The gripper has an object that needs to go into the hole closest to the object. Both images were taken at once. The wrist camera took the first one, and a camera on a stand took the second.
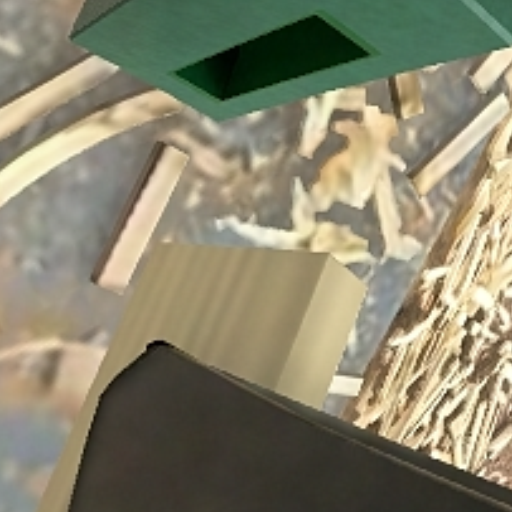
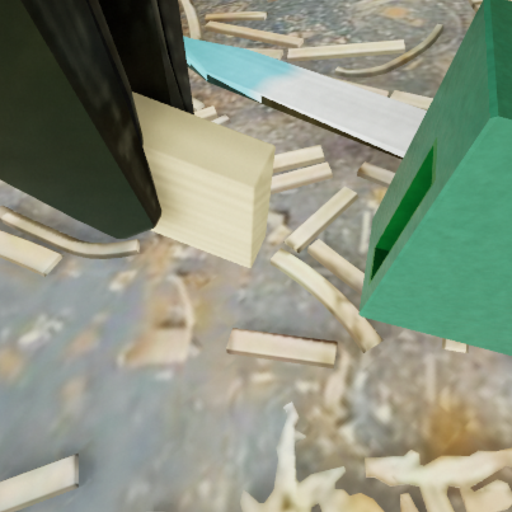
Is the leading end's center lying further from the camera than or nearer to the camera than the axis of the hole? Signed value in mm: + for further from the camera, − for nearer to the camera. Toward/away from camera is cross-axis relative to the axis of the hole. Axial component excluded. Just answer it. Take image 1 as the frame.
3

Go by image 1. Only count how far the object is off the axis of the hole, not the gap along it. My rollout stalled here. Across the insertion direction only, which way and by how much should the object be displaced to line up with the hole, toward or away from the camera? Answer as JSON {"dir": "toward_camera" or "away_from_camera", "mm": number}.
{"dir": "toward_camera", "mm": 3}

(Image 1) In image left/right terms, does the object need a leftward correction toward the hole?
Yes

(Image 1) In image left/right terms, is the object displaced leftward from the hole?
No

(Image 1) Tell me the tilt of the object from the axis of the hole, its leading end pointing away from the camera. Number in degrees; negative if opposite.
4

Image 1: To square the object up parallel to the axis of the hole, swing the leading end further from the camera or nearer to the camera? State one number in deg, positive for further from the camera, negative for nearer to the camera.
-4

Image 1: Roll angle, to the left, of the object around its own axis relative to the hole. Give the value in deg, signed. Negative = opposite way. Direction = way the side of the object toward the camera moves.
-8

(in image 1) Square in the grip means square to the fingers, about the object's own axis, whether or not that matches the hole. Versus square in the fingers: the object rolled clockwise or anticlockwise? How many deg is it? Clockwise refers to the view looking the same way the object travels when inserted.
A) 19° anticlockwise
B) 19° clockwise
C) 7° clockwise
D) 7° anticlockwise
C

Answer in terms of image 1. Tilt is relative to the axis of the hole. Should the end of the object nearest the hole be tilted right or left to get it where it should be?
left
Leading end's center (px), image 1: (253, 261)
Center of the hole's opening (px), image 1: (261, 63)
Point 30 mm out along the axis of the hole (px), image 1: (184, 291)
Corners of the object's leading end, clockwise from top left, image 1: (155, 241), (328, 250), (370, 286), (196, 269)
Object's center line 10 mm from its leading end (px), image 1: (220, 337)
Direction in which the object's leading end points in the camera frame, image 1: [0.39, -0.89, 0.24]
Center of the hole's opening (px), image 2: (398, 221)
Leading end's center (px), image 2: (261, 217)
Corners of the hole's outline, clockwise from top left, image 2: (433, 144), (431, 184), (370, 281), (375, 246)
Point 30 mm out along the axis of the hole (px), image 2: (236, 177)
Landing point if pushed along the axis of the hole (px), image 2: (395, 253)
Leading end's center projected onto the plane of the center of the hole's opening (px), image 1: (307, 90)
